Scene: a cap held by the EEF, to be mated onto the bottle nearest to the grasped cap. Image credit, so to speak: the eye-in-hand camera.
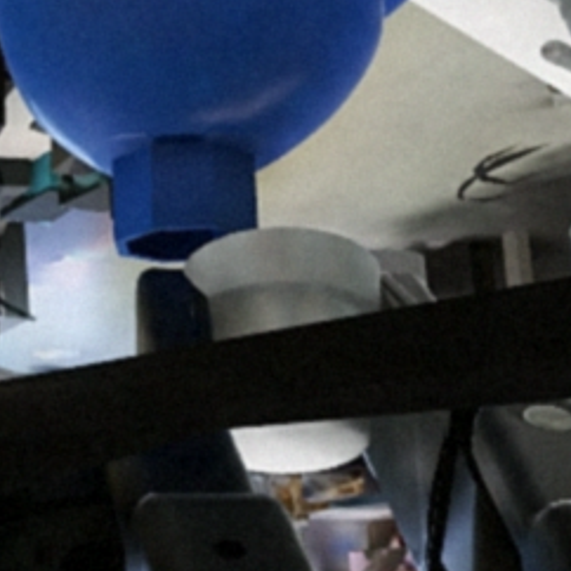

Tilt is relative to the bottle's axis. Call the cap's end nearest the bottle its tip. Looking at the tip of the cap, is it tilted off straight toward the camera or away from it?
Away
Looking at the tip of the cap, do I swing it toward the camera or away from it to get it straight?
Toward
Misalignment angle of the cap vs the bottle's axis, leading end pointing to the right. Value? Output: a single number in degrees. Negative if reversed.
0
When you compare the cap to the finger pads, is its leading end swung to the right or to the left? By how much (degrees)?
1° right
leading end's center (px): (279, 274)
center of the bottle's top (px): (187, 245)
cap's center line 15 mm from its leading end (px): (286, 381)
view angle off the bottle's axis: 75°
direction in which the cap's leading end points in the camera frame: [0.05, -0.86, 0.50]
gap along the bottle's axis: 5 mm
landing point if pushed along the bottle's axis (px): (276, 236)
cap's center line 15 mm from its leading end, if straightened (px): (286, 390)
